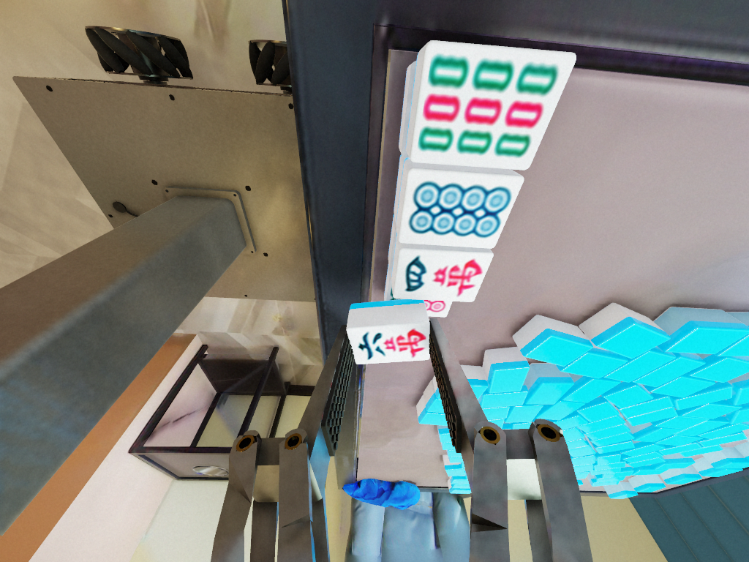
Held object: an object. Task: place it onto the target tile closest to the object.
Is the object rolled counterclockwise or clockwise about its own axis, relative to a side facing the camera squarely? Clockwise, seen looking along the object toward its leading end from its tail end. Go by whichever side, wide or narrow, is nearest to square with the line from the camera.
counterclockwise

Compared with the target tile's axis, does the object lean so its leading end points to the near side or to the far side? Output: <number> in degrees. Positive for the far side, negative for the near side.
4

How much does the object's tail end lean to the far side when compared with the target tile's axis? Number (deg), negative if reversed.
-4

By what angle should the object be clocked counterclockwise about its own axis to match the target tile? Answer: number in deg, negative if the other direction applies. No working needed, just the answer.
-12

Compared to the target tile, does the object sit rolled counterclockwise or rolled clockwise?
counterclockwise

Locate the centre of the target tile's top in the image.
(420, 299)

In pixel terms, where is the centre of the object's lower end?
(388, 318)

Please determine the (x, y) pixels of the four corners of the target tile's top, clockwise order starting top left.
(389, 278), (460, 283), (446, 318), (383, 314)

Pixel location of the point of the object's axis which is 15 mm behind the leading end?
(389, 333)

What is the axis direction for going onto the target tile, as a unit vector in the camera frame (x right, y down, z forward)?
[0.01, -0.62, 0.78]

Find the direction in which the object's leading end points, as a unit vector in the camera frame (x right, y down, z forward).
[0.02, -0.57, 0.82]

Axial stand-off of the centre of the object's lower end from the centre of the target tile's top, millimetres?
14 mm

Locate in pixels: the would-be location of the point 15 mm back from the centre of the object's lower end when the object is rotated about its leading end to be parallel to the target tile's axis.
(389, 334)

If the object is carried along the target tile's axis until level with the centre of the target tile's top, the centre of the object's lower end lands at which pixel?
(388, 304)

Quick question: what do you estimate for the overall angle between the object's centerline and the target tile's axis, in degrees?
4
